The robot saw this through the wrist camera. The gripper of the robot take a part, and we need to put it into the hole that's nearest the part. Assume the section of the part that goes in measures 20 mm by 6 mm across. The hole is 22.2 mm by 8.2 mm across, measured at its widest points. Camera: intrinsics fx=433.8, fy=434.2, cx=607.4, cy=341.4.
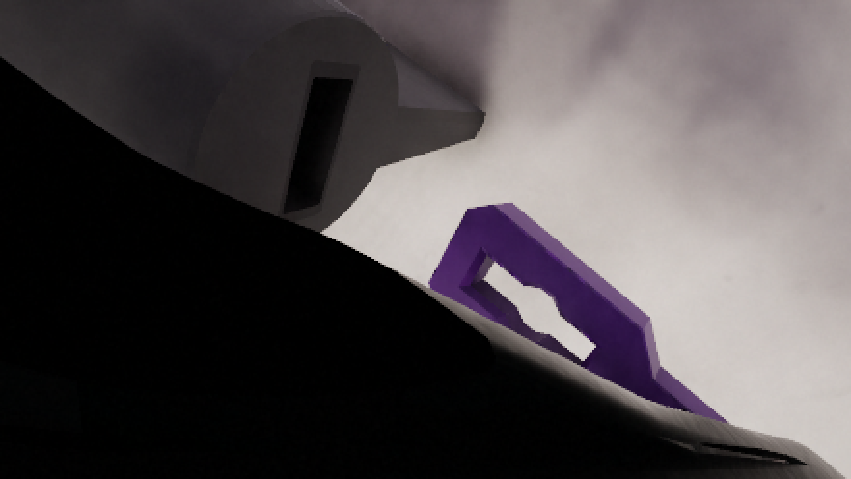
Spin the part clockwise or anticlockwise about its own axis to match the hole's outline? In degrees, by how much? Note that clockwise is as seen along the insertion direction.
2° anticlockwise
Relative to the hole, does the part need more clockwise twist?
No.
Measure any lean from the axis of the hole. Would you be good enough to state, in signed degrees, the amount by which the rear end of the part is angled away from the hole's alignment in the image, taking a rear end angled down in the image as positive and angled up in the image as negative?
+6°
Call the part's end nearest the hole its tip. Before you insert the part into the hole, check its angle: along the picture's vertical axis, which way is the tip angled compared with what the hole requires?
Up
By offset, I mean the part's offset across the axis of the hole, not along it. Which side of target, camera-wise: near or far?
Near.
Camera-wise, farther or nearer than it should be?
Nearer
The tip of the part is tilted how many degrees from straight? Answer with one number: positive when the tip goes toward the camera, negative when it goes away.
-9°
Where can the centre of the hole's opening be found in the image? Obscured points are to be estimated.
(316, 149)
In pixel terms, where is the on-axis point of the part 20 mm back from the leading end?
(557, 327)
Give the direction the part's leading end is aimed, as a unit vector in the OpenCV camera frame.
[-0.77, -0.64, -0.01]
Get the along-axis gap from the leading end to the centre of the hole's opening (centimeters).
2.57
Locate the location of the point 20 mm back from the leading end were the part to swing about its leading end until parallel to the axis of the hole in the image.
(566, 316)
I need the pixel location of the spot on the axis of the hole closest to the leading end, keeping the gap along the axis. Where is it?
(463, 246)
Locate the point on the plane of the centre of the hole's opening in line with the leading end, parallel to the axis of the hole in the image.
(301, 141)
